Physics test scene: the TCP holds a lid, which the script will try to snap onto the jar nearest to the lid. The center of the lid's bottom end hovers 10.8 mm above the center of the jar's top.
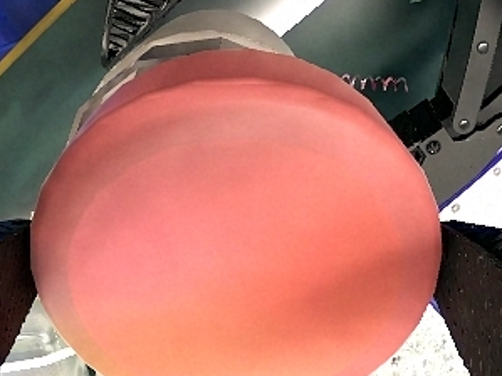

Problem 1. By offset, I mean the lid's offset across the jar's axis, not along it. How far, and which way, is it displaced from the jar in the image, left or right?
8.9 mm right
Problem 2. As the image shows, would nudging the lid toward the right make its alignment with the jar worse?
Yes
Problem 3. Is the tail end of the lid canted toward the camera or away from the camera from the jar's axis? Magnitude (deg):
away, 3 degrees
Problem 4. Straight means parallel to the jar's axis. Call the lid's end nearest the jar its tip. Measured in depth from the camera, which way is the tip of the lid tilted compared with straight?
Toward the camera
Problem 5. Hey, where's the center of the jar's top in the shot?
(200, 197)
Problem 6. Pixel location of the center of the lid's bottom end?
(235, 220)
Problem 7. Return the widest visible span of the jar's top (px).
287 px
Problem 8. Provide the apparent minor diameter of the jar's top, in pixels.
258 px
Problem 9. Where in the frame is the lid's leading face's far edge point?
(220, 344)
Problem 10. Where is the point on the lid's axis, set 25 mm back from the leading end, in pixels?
(235, 288)
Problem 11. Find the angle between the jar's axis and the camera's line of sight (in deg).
25 degrees
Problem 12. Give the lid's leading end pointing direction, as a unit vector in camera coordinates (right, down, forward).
[0.05, -0.28, 0.96]
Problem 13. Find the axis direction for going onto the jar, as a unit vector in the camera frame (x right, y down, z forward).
[0.06, -0.23, 0.97]
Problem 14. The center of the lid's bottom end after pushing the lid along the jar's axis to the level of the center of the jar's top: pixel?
(236, 200)
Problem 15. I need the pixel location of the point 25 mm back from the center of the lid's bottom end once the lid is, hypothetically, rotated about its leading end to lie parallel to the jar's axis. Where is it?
(234, 282)
